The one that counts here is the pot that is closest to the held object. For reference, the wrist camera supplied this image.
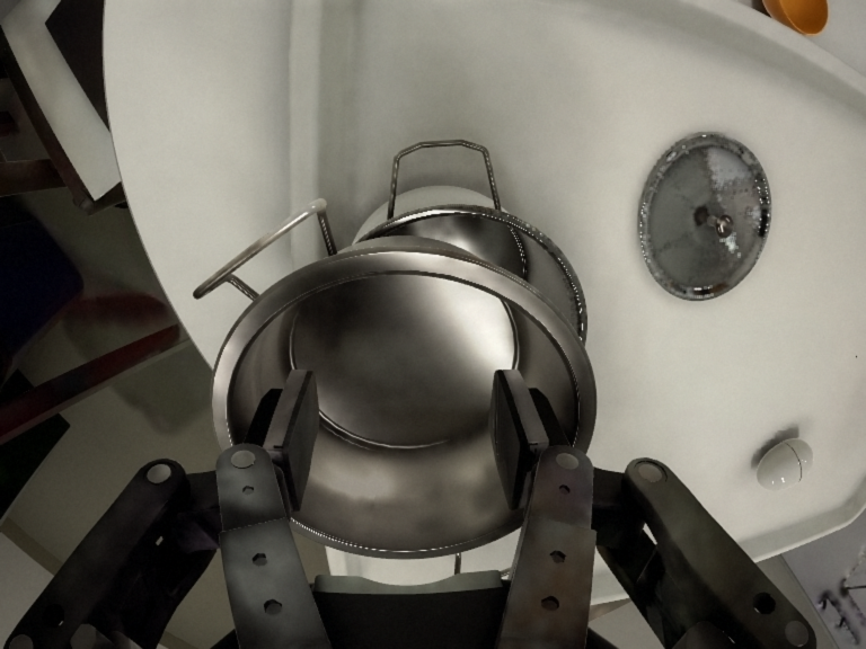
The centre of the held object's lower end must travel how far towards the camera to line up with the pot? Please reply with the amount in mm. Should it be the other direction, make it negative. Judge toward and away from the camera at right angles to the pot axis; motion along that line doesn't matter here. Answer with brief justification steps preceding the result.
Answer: Leading end at x=403, y=357, pot at x=453, y=346
Gap along the axis ≈ 2.8 mm
Pushed straight in, it lands at x=403, y=353
Its miss has a component of 2.0 px further from the camera
Scale that way ≈ 2.56 px/mm
Offset = 2.0 / 2.56 = 0.8 mm
Answer: +0.8
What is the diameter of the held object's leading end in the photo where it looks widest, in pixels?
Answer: 241 px
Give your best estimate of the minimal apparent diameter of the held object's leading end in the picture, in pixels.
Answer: 212 px
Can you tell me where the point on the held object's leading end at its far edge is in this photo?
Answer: x=416, y=450
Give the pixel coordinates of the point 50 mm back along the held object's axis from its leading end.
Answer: x=403, y=459
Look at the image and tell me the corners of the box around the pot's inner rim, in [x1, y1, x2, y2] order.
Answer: [324, 215, 579, 445]
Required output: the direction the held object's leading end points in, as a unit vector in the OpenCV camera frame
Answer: [-0.05, -0.43, 0.90]
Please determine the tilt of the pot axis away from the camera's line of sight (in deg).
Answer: 30°
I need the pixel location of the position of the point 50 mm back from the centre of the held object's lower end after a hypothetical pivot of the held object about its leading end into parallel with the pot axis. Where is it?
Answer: x=404, y=461
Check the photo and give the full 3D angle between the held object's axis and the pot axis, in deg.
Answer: 1°
